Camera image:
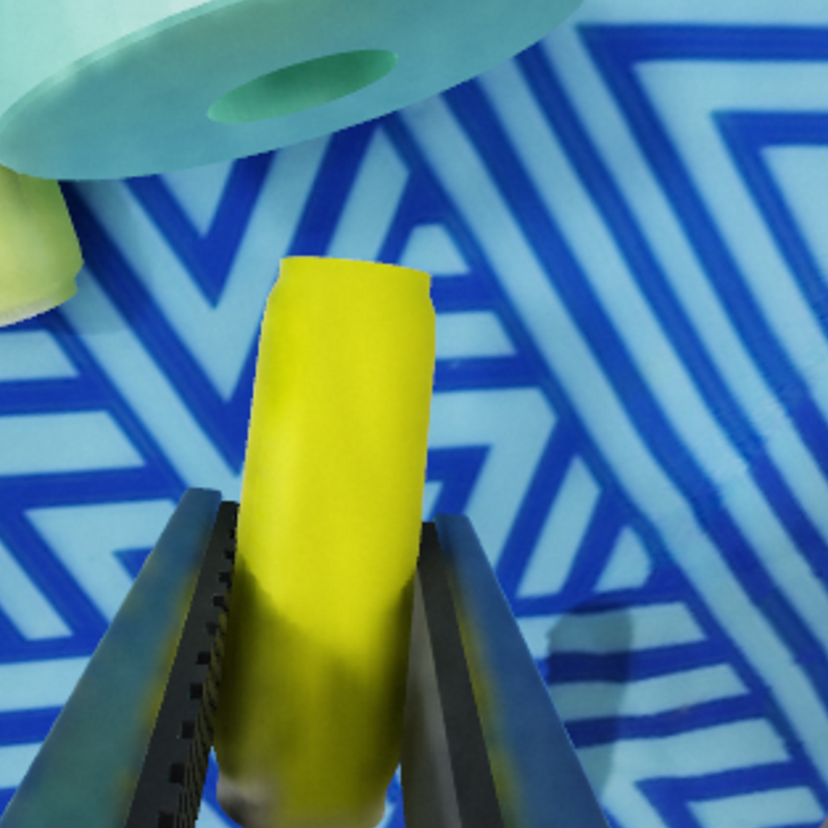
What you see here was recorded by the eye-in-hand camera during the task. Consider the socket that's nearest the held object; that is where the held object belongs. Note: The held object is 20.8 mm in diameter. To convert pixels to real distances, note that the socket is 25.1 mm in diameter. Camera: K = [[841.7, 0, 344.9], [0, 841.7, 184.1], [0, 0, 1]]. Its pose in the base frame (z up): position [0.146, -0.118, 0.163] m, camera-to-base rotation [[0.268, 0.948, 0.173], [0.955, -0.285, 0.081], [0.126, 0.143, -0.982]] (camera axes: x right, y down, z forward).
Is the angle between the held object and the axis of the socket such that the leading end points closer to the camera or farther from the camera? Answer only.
farther
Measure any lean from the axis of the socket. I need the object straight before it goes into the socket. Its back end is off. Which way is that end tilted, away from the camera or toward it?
Toward the camera.
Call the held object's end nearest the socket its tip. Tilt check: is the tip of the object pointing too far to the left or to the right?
right
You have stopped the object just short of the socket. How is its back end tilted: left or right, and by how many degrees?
Left, 23.0°
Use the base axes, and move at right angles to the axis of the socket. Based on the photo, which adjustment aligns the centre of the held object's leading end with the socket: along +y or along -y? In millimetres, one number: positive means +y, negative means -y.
0.5
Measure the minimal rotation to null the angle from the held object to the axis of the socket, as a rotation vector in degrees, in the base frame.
[-7, 4, 22]
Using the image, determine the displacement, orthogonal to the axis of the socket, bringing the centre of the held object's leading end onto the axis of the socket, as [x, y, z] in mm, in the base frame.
[0.5, 0.5, -1.8]
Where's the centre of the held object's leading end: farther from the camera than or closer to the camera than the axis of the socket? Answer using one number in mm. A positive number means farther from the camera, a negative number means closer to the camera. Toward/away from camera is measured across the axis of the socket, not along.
-1.9
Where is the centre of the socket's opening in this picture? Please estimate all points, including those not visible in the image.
(303, 88)
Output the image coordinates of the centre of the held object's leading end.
(355, 268)
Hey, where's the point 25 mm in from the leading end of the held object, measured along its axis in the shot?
(333, 483)
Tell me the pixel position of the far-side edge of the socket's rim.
(309, 108)
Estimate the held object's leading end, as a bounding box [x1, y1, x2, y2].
[280, 256, 430, 278]
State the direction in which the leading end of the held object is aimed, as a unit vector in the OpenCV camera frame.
[0.11, -0.98, 0.19]
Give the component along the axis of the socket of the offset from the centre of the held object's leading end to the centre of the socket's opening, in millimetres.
23.5
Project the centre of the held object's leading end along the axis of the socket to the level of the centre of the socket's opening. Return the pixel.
(299, 86)
